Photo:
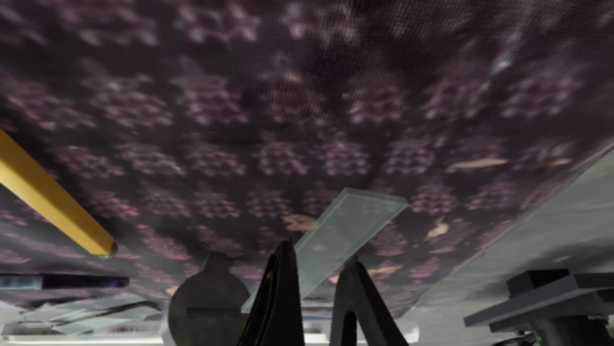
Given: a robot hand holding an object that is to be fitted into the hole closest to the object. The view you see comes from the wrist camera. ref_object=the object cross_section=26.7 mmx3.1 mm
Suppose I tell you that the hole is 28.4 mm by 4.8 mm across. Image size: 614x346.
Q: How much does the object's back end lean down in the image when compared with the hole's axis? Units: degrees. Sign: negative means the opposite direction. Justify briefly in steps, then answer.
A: Leading end at (264, 309)
50 mm back along its center line: (307, 267)
If it were straight, that would be at (304, 288)
The difference has a component of 21.3 px up in the image
At about 2.32 px/mm, that's 21.3 / 2.32 = 9.2 mm
Its back end leans asin(9.2 / 50) = 11° that way, so its leading end points down in the image
So: -11

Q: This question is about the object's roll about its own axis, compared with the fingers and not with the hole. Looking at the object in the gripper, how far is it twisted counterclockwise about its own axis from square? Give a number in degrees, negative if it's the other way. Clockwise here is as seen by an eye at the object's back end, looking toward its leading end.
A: 11

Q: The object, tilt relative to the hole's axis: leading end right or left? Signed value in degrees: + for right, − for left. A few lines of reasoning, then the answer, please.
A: Leading end at (264, 309)
50 mm back along its center line: (307, 267)
If it were straight, that would be at (304, 288)
The difference has a component of 3.4 px right
At about 2.1 px/mm, that's 3.4 / 2.1 = 1.6 mm
Its back end leans asin(1.6 / 50) = 2° that way, so its leading end points left
So: -2

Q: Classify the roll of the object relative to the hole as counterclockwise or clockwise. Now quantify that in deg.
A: counterclockwise, 3°

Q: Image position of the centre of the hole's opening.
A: (213, 312)

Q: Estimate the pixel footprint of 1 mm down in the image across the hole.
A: 1.9

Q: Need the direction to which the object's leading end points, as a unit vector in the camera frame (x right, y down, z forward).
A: [-0.45, 0.63, 0.63]

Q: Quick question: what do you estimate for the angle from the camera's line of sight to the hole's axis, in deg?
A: 15°

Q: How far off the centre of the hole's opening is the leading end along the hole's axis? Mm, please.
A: Hard to tell when looking along the axis: roughly 1 to 23 mm. A look from the side would help.

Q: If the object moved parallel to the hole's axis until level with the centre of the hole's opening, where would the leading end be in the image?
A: (254, 315)
